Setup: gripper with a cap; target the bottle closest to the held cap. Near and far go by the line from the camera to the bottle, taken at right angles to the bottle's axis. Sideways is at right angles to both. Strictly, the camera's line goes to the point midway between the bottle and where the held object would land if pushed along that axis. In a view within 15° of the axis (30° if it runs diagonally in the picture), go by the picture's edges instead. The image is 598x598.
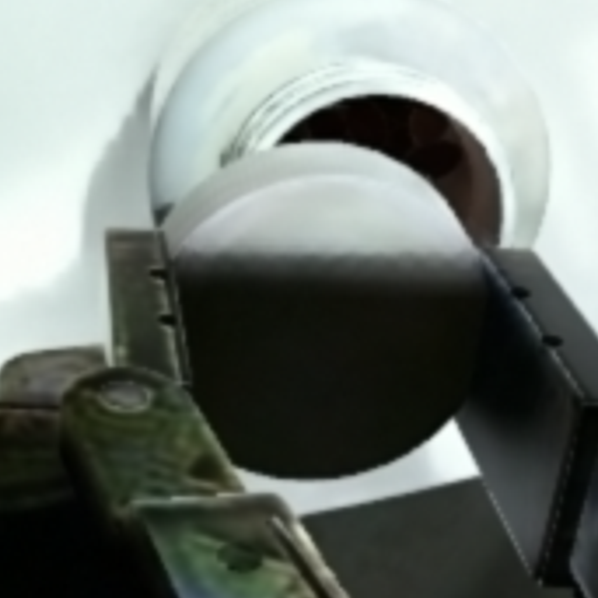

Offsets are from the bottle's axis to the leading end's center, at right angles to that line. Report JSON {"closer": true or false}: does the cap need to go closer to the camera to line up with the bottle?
{"closer": true}
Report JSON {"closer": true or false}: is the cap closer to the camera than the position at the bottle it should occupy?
{"closer": false}
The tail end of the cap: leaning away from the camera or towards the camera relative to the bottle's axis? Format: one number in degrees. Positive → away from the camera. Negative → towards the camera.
11
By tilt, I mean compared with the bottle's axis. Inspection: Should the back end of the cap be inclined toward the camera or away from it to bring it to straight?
The back end should be inclined 11° toward the camera.
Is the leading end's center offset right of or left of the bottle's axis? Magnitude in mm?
12 mm left
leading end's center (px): (303, 296)
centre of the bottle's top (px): (373, 218)
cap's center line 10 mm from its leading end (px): (318, 334)
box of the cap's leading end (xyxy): [139, 142, 470, 436]
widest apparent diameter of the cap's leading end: 335 px
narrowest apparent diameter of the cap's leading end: 291 px
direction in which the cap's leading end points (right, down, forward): [0.04, -0.40, 0.92]
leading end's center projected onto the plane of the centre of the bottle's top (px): (297, 281)
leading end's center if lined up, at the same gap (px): (382, 230)
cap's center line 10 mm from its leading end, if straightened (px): (312, 319)
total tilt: 11°
